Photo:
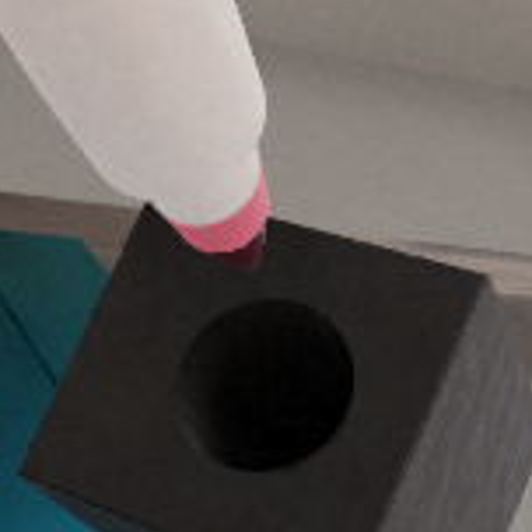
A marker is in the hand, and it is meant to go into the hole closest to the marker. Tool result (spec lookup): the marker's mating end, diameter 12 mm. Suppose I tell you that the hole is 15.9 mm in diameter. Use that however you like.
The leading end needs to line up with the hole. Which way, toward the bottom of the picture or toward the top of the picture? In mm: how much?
1.6 mm down

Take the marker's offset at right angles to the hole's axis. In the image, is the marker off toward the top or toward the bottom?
Top

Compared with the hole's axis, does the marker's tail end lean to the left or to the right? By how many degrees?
4 degrees right

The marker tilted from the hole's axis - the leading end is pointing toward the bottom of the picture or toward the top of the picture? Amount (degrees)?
1 degree up

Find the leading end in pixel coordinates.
x=248, y=260

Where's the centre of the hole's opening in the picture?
x=262, y=383

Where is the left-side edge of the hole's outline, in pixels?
x=174, y=398

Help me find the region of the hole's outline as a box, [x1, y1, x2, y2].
[174, 299, 354, 472]

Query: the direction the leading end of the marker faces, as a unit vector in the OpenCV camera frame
[0.36, 0.38, 0.85]

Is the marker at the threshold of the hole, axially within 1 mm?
No

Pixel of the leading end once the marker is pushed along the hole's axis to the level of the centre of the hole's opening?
x=316, y=358

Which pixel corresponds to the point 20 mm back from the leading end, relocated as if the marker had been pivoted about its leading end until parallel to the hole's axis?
x=159, y=131
